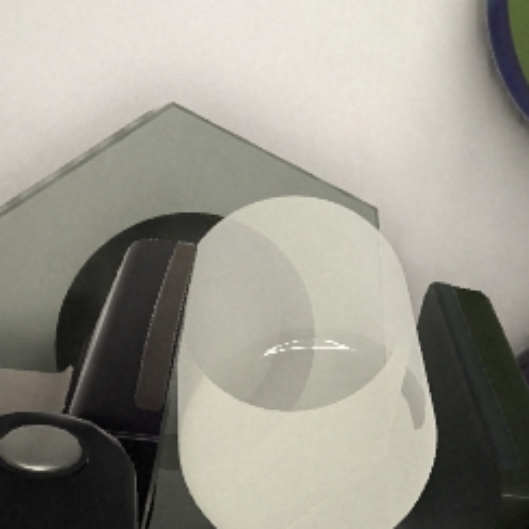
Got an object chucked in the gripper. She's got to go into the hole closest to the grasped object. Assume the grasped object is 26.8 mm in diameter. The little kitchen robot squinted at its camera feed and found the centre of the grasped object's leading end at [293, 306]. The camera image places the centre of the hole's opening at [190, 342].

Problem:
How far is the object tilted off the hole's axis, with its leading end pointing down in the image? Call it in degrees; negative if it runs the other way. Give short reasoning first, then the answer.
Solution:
Leading end at [293, 306]
30 mm back along its center line: [307, 422]
If it were straight, that would be at [378, 349]
The difference has a component of 71.4 px down in the image
At about 11.1 px/mm, that's 71.4 / 11.1 = 6.4 mm
Its back end leans asin(6.4 / 30) = 12° that way, so its leading end points up in the image
Answer: -12
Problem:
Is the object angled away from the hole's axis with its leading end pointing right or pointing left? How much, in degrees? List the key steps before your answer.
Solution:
Leading end at [293, 306]
30 mm back along its center line: [307, 422]
If it were straight, that would be at [378, 349]
The difference has a component of 67.1 px left
At about 10.76 px/mm, that's 67.1 / 10.76 = 6.2 mm
Its back end leans asin(6.2 / 30) = 12° that way, so its leading end points right
Answer: Right, 12°
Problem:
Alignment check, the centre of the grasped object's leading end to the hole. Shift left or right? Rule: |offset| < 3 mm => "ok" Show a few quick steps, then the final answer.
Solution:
Leading end at [293, 306], hole at [190, 342]
Gap along the axis ≈ 5.7 mm
Pushed straight in, it lands at [281, 300]
Its miss has a component of 91.7 px right
Scale that way ≈ 8.23 px/mm
Offset = 91.7 / 8.23 = 11.1 mm
Answer: Left
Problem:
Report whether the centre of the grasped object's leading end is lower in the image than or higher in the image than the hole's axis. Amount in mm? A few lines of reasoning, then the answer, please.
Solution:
Leading end at [293, 306], hole at [190, 342]
Gap along the axis ≈ 5.7 mm
Pushed straight in, it lands at [281, 300]
Its miss has a component of 37.0 px up in the image
Scale that way ≈ 8.27 px/mm
Offset = 37.0 / 8.27 = 4.5 mm
Answer: Higher, 4.5 mm
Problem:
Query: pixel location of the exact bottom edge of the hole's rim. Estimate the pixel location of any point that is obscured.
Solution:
[191, 469]
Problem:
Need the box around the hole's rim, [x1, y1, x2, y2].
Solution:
[56, 213, 314, 470]
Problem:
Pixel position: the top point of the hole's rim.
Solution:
[188, 212]
